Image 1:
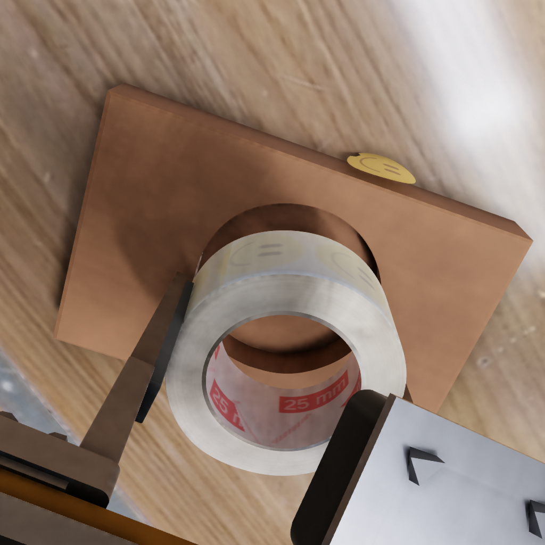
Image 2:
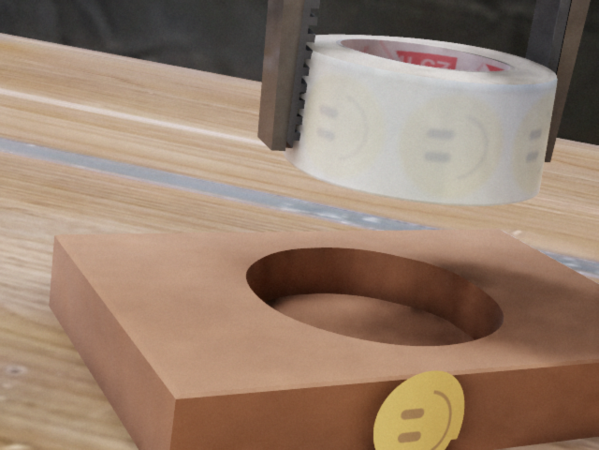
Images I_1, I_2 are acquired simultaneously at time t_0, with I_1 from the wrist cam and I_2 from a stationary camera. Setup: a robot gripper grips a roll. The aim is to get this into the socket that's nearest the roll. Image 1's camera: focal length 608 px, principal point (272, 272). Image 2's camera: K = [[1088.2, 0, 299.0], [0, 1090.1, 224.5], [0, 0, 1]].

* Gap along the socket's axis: 35.5 mm
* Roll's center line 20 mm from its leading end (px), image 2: (421, 94)
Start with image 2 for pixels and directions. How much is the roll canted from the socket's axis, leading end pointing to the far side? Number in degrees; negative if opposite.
0
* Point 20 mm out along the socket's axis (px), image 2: (387, 221)
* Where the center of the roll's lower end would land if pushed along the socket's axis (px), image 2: (388, 298)
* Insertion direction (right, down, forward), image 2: [-0.14, 0.95, 0.29]
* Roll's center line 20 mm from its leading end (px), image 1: (282, 362)
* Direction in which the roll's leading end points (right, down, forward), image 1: [0.04, -0.43, 0.90]
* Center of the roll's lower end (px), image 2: (410, 171)
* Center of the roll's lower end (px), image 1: (283, 327)
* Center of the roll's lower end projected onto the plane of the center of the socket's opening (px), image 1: (286, 280)
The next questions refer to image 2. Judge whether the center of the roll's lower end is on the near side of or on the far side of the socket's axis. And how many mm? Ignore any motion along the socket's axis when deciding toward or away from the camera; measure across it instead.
Near side, 3.7 mm
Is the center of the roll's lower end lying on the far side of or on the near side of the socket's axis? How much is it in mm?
Near side, 3.7 mm
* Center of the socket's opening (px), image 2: (375, 291)
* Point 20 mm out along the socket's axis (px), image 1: (283, 318)
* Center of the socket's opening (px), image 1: (285, 293)
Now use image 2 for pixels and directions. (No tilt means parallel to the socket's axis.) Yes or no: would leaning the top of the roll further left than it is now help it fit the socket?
no
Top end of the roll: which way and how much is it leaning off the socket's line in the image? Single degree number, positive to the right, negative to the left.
-2°
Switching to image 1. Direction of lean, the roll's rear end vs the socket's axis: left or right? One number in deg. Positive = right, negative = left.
1
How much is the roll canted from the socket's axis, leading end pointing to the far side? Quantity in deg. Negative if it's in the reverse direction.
-2
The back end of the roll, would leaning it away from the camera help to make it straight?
No
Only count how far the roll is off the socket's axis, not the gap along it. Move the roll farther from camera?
Yes
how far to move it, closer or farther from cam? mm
farther, 5.2 mm
